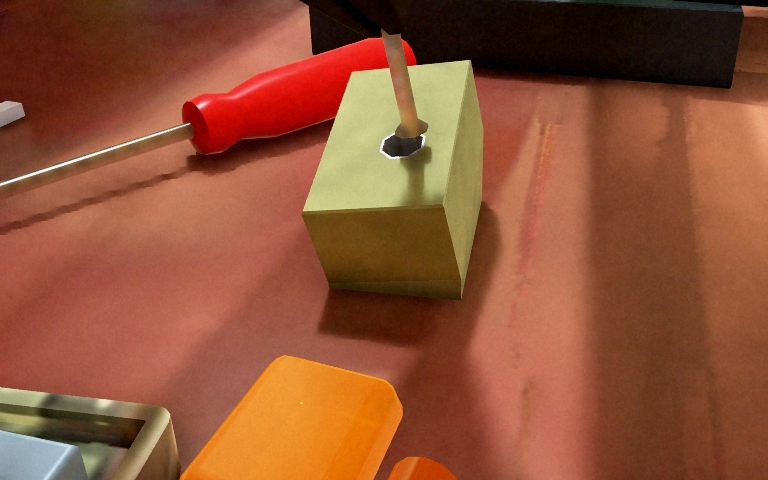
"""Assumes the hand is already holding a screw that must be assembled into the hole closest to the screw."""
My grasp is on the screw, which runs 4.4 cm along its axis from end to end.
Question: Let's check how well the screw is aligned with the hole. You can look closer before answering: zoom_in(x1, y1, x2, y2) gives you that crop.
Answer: zoom_in(300, 0, 520, 220)
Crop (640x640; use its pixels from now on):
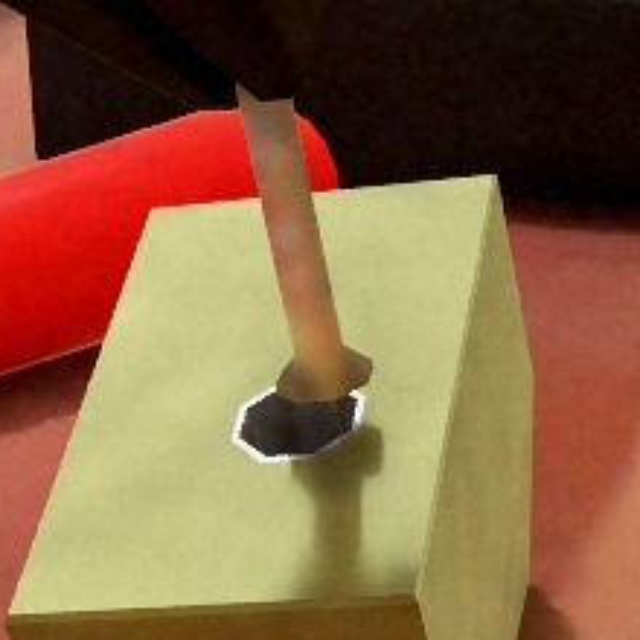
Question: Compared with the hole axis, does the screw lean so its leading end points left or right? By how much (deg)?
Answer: left, 2°
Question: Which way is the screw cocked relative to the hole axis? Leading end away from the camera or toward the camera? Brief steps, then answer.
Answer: If it were straight, the screw would be seen about 54° from end-on
It's seen about 67° from end-on
Its back end leans 67 - 54 = 13° away from the camera, so its leading end points toward the camera
Answer: toward
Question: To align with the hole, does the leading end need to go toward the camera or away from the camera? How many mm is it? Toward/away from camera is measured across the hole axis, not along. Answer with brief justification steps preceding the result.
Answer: Leading end at (327, 391), hole at (298, 418)
Gap along the axis ≈ 3.4 mm
Pushed straight in, it lands at (336, 424)
Its miss has a component of 15.8 px toward the camera
Scale that way ≈ 7.33 px/mm
Offset = 15.8 / 7.33 = 2.2 mm
Answer: away, 2.2 mm
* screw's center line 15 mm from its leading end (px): (289, 213)
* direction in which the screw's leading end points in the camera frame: [0.21, 0.85, 0.49]
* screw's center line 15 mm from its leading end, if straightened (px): (287, 233)
